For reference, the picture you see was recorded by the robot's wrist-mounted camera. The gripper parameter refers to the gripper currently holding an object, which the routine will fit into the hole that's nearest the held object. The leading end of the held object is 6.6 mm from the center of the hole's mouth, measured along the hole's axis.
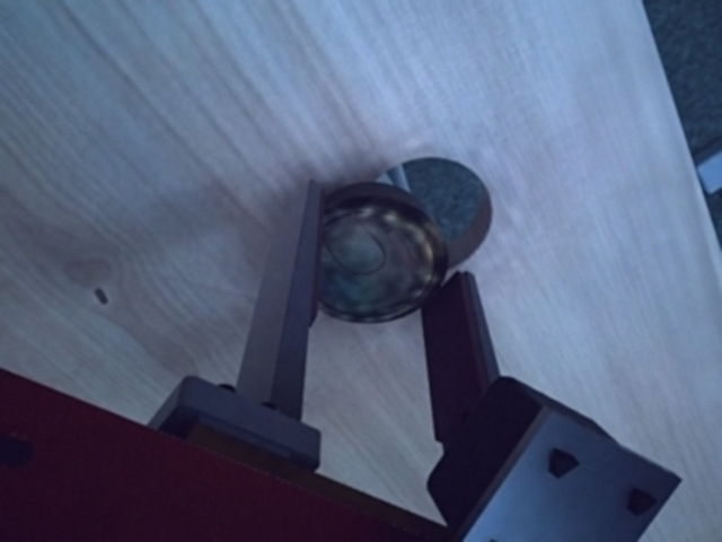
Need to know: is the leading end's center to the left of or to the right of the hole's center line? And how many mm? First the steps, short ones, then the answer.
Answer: Leading end at [369, 238], hole at [425, 220]
Gap along the axis ≈ 6.6 mm
Pushed straight in, it lands at [367, 227]
Its miss has a component of 57.5 px to the left
Scale that way ≈ 3.03 px/mm
Offset = 57.5 / 3.03 = 19.0 mm
Final answer: left, 19.0 mm

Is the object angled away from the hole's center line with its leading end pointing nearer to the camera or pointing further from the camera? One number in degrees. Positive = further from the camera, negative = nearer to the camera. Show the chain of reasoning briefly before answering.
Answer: Leading end at [369, 238]
10 mm back along its center line: [370, 256]
If it were straight, that would be at [372, 254]
The difference has a component of 1.6 px further from the camera
At about 2.71 px/mm, that's 1.6 / 2.71 = 0.6 mm
Its tail end leans asin(0.6 / 10) = 3° that way, so its leading end points nearer to the camera
Final answer: -3

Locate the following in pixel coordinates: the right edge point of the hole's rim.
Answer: [492, 204]

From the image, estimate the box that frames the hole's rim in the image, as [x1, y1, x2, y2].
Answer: [358, 158, 491, 276]

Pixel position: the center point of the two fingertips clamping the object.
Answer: [377, 253]

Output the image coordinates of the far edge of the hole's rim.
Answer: [437, 274]

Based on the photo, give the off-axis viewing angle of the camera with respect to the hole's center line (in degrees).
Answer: 31°

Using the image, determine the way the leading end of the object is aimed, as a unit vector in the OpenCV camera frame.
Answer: [-0.01, -0.62, 0.79]

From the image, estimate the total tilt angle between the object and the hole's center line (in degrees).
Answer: 6°
